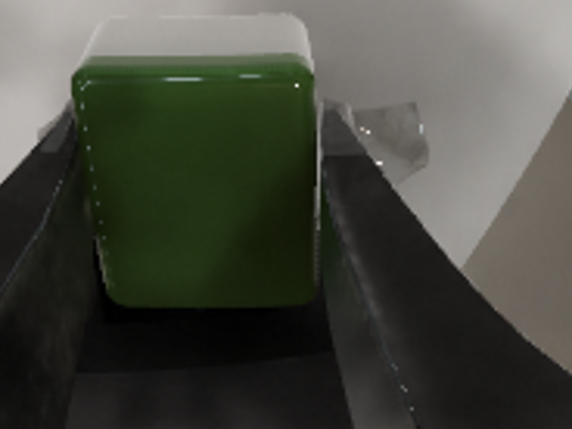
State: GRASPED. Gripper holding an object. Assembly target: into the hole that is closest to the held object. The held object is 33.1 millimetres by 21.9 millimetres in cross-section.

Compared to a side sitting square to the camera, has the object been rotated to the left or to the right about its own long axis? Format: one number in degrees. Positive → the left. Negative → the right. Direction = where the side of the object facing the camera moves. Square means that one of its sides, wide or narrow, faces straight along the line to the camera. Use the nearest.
6

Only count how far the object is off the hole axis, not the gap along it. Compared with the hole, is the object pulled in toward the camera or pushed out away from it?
Pulled in

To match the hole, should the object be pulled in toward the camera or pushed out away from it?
Pushed out

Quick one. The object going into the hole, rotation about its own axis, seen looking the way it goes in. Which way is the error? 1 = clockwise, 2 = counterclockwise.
1

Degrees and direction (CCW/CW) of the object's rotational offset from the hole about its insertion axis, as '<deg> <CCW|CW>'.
8 CW

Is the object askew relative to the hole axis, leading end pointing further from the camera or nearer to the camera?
Nearer

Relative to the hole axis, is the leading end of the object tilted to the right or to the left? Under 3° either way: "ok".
ok

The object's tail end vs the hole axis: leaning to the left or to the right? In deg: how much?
1° left
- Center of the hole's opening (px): (182, 275)
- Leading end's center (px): (214, 270)
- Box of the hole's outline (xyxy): [86, 227, 288, 324]
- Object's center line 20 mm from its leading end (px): (205, 177)
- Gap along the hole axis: 7 mm
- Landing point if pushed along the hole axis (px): (216, 298)
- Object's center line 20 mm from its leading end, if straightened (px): (207, 180)
